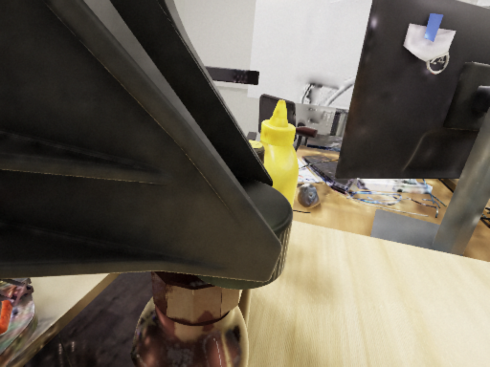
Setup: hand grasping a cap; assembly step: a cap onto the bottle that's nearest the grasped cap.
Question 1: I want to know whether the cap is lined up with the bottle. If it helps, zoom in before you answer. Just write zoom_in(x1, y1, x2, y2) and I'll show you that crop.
zoom_in(90, 97, 360, 367)
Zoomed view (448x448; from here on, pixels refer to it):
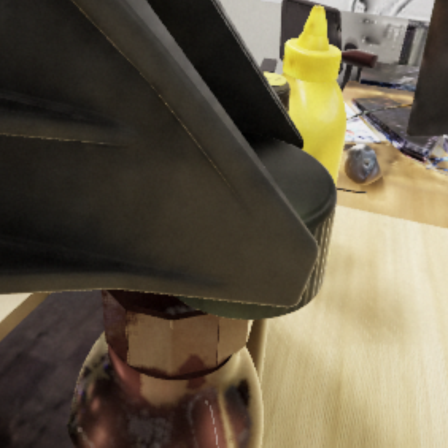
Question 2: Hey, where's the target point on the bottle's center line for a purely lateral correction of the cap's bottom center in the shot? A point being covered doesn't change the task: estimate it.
(183, 245)
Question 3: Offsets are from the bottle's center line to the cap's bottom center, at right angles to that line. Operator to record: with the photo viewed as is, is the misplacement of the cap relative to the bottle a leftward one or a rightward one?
Rightward
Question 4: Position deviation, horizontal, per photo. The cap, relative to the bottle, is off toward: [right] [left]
Right
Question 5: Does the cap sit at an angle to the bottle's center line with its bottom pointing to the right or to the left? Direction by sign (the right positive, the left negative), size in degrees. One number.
1
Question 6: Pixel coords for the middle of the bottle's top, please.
(182, 257)
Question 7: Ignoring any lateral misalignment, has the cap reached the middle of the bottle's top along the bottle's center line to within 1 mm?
No
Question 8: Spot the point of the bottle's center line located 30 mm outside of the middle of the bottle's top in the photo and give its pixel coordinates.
(184, 130)
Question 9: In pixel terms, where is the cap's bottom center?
(242, 249)
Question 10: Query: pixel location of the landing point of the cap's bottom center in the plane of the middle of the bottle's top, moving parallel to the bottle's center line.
(241, 261)
